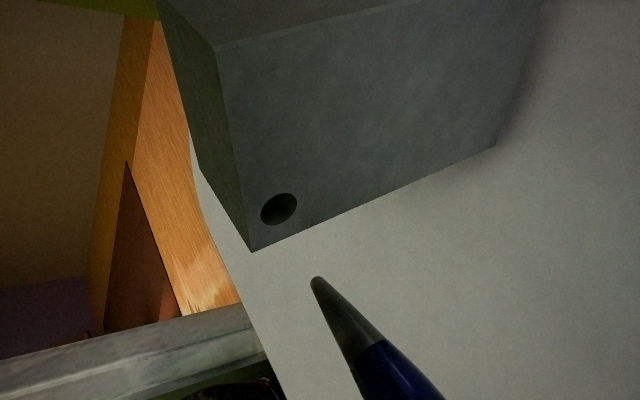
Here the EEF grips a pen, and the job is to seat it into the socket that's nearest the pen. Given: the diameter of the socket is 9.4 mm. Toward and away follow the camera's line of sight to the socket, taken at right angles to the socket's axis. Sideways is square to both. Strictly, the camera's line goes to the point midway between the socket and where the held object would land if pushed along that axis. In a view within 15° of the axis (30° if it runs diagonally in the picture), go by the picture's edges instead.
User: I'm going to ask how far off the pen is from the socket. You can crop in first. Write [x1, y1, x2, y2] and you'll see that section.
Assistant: [170, 140, 430, 400]
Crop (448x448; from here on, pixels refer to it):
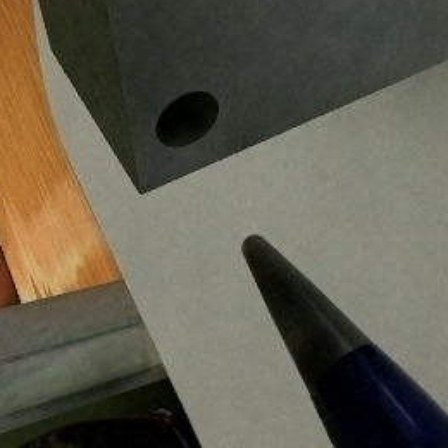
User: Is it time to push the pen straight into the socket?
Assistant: Not yet. Shift the pen 2.6 mm to the right and 1.0 mm nearer to the camera. Then push it straight in.
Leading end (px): (249, 241)
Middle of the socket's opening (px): (187, 120)
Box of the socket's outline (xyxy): [155, 91, 218, 147]
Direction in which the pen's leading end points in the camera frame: [-0.52, -0.59, 0.62]
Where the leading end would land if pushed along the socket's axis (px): (174, 135)
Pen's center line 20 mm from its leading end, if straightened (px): (350, 382)
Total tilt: 1°
